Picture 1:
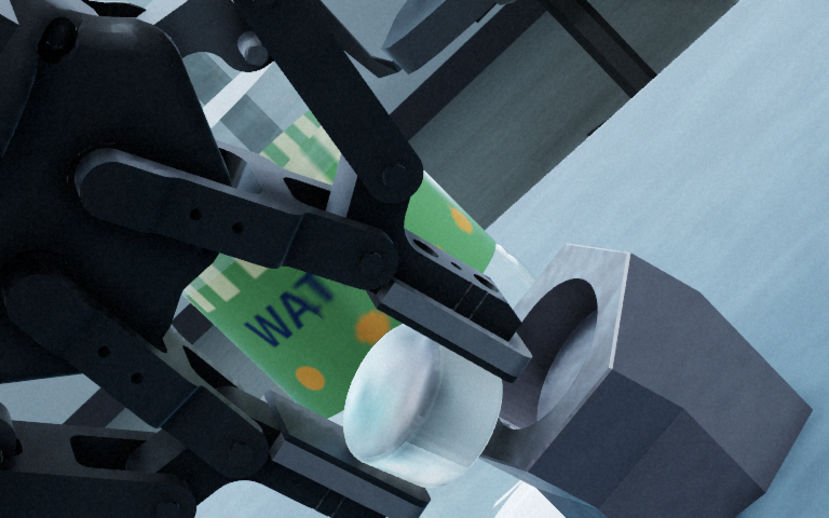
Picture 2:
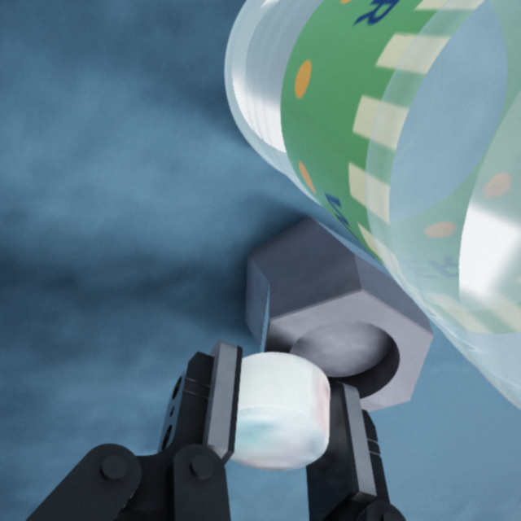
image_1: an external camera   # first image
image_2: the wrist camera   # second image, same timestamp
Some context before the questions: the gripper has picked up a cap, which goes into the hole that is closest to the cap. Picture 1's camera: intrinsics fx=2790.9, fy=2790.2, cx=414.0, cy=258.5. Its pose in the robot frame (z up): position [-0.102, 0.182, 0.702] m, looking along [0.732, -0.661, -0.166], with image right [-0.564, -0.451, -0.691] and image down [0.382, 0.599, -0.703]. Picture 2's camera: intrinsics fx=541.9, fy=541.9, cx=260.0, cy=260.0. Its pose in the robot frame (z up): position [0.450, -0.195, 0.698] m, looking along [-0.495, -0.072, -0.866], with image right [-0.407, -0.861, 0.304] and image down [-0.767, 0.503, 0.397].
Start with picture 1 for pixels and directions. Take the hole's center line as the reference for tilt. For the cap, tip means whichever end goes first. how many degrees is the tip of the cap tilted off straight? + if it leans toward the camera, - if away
-7.6°

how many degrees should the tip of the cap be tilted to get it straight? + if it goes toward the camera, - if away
+7.6°

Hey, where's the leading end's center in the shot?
(456, 420)

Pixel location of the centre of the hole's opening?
(545, 353)

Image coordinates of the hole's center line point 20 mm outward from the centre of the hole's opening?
(471, 312)

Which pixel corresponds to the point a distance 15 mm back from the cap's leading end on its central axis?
(402, 393)

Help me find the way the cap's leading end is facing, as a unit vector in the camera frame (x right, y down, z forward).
[0.76, 0.39, 0.51]

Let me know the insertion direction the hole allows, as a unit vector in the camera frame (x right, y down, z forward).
[0.81, 0.44, 0.39]

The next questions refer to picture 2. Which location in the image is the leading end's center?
(276, 384)

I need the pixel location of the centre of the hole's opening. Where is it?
(343, 363)

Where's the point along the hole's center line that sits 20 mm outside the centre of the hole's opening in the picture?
(350, 412)

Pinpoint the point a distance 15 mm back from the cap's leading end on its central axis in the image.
(273, 428)

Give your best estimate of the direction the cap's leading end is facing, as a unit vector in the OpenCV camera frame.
[0.08, -0.65, 0.76]

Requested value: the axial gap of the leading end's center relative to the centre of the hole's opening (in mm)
12.1 mm

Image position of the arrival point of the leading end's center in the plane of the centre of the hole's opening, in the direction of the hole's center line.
(276, 356)

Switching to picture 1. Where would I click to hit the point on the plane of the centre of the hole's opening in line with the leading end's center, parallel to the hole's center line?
(501, 443)
